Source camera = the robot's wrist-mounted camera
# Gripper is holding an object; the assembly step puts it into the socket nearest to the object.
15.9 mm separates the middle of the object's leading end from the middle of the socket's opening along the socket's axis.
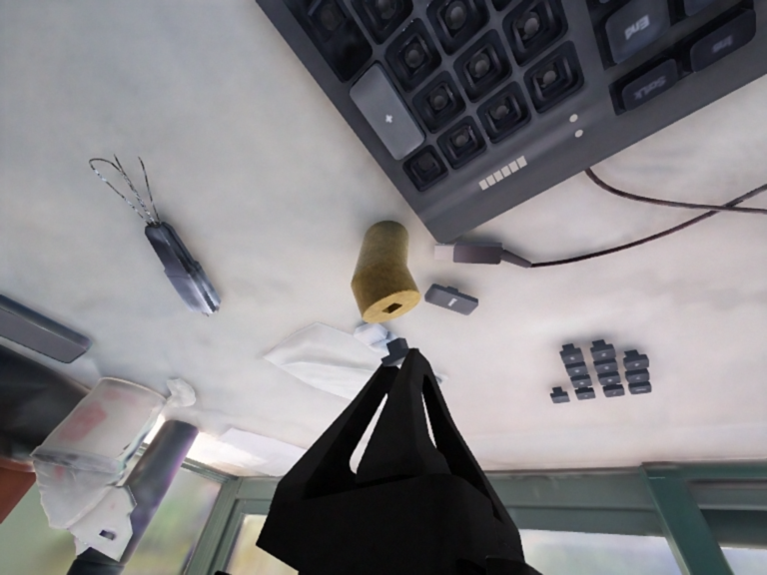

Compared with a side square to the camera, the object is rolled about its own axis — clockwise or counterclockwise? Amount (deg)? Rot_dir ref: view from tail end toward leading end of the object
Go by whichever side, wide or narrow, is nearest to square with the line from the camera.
Hard to tell from this view: probably between 13° counterclockwise and 43° counterclockwise. I'd look again from closer, or from another side.
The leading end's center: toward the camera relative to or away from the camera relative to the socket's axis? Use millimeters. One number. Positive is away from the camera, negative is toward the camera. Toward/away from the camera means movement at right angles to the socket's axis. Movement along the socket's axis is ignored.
6.7
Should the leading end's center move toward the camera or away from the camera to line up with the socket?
Toward
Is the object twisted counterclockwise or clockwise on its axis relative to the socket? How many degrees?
Unclear from this view: probably between 15° clockwise and 15° counterclockwise. I'd look again from closer, or from another side.
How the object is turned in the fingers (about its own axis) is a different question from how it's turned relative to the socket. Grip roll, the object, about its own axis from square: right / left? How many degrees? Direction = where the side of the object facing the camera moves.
Hard to tell from this view: probably between 20° left and 10° right. A closer look or another angle would help.
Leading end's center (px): (395, 340)
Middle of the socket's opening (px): (392, 308)
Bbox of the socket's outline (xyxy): [380, 302, 403, 313]
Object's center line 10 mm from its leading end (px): (401, 358)
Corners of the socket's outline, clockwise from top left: (380, 311), (394, 302), (403, 305), (390, 313)
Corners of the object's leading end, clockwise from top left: (385, 343), (398, 337), (405, 338), (393, 343)
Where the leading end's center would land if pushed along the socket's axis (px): (385, 315)
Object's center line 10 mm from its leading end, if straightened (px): (402, 358)
